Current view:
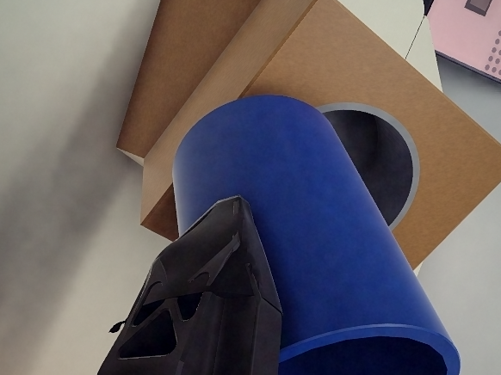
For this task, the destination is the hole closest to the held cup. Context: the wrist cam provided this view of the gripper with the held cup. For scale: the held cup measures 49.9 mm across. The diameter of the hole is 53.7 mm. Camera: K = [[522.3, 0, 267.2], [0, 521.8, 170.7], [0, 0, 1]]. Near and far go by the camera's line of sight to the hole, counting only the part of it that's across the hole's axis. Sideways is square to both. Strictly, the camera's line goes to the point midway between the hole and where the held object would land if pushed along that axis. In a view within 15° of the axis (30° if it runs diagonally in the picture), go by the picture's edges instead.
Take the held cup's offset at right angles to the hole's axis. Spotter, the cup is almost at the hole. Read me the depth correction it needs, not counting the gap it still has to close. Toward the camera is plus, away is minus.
-23 mm
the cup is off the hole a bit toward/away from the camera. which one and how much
toward, 23 mm
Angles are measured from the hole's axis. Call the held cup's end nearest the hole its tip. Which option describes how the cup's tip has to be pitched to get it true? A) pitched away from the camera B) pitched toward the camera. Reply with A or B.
A
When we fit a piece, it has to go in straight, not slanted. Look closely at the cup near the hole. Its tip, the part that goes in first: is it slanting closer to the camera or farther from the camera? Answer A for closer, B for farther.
A
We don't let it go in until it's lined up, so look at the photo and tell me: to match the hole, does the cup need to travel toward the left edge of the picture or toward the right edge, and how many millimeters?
Toward the right edge, 19 mm
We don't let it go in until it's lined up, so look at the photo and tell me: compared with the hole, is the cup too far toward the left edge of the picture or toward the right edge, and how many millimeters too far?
Toward the left edge, 19 mm
